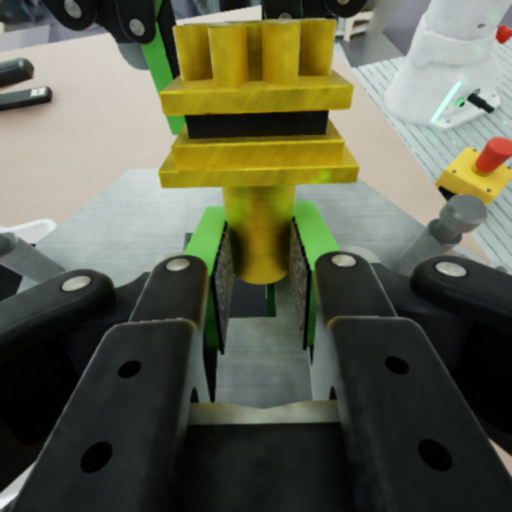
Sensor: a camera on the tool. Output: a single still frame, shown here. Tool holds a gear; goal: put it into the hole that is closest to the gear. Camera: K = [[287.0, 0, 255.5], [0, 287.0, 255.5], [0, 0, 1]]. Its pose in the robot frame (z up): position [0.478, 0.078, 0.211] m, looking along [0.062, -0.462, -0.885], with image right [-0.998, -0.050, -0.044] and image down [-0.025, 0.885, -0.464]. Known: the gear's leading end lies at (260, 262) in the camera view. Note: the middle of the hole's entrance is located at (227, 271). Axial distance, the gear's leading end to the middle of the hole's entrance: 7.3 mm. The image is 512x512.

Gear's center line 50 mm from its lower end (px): (256, 114)
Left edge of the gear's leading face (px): (230, 266)
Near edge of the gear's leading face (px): (267, 284)
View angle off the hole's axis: 26°
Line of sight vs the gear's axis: 48°
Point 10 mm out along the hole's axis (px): (223, 260)
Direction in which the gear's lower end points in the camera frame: [0.03, 0.76, 0.65]
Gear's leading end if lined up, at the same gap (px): (224, 263)
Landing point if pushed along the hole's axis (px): (261, 271)

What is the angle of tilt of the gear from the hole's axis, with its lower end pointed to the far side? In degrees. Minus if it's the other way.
-21

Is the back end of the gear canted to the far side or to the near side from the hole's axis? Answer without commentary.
Far side

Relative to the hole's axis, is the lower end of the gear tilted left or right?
Left

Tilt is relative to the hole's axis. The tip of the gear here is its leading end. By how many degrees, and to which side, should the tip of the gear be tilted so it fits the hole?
4° to the right

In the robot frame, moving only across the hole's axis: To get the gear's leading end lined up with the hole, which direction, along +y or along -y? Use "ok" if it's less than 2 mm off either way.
ok

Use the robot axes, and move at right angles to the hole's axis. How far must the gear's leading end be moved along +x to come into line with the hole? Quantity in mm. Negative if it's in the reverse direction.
13

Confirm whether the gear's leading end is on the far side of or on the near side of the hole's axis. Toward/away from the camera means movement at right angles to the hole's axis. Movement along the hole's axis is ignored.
Near side

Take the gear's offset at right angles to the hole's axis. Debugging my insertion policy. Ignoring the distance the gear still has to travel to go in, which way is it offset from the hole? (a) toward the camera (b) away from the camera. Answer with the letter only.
a

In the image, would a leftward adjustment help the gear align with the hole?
Yes

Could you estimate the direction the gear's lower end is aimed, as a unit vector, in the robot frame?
[-0.01, 0.37, -0.93]

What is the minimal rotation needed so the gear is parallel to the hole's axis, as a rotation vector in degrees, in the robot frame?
[-22, -1, 0]

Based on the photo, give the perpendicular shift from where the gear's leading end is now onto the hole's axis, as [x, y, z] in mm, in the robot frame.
[13.2, 0.5, 0.0]
